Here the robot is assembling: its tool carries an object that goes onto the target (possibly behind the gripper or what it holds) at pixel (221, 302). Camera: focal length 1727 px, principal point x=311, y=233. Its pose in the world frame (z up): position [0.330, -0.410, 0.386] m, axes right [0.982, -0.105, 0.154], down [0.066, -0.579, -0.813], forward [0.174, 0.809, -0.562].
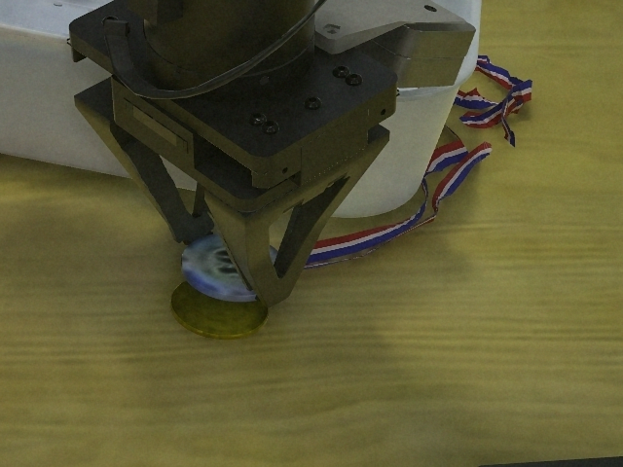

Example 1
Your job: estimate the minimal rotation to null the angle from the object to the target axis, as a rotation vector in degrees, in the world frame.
[0, 1, 0]

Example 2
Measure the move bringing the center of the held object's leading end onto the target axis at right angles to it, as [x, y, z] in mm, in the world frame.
[-5.6, -18.5, 0.0]

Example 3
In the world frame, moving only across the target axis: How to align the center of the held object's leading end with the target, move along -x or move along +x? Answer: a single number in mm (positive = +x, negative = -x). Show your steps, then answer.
Move right ≈ -2.6 mm, along [0.99, -0.16, 0.00]
Move to the far side ≈ -19.2 mm, along [0.16, 0.99, 0.00]
x: -2.6 × 0.99 + -19.2 × 0.16 = -5.6 mm
Answer: -5.6

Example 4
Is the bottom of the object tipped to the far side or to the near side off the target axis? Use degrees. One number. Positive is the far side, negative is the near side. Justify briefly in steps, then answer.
If it were straight, the object would be seen about 54° from end-on
It's seen about 54° from end-on
Its top leans 54 - 54 = 0°
Answer: 0

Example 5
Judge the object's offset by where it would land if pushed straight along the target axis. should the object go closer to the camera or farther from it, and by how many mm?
closer to the camera, 19.2 mm

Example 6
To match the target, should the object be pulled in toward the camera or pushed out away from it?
Pulled in
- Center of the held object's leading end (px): x=233, y=270
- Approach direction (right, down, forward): [-0.15, 0.81, 0.56]
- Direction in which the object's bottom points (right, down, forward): [-0.13, 0.81, 0.57]
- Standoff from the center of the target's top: 1.4 mm
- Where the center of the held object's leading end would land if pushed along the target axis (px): x=233, y=273
